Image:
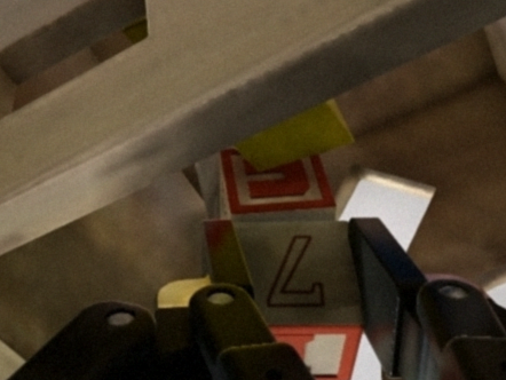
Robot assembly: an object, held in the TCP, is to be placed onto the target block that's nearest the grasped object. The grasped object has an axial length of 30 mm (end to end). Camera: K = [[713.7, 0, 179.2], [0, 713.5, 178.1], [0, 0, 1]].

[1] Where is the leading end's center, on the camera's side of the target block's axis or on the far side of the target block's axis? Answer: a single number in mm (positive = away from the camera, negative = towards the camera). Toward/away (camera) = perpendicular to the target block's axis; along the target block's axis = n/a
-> -9.8

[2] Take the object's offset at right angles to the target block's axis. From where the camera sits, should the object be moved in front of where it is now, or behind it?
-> behind

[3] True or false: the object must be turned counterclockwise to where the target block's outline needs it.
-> False

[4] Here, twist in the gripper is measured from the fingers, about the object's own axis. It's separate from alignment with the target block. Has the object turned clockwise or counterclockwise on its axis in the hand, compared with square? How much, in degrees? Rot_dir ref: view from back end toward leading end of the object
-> Counterclockwise, 5°

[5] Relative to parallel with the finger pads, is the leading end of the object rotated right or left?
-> Right

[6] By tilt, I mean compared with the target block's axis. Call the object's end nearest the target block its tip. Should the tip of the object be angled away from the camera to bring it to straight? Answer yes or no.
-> yes

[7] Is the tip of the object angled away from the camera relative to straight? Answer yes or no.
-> no

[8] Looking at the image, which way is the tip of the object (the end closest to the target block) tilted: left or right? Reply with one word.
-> right

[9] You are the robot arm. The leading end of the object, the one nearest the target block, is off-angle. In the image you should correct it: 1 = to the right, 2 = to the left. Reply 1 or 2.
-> 2

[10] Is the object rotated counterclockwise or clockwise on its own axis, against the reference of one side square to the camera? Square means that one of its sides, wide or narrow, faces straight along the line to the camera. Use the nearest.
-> Clockwise

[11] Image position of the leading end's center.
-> [287, 253]

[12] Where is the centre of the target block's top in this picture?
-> [281, 248]

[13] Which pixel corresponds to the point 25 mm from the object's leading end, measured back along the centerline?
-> [293, 337]

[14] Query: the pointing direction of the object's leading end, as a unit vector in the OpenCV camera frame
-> [0.04, -0.76, 0.65]

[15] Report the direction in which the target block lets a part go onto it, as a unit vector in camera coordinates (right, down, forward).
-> [-0.06, -0.63, 0.77]

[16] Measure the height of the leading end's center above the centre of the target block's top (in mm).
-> 11.4 mm

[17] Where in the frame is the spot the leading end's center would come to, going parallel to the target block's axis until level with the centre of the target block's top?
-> [279, 223]
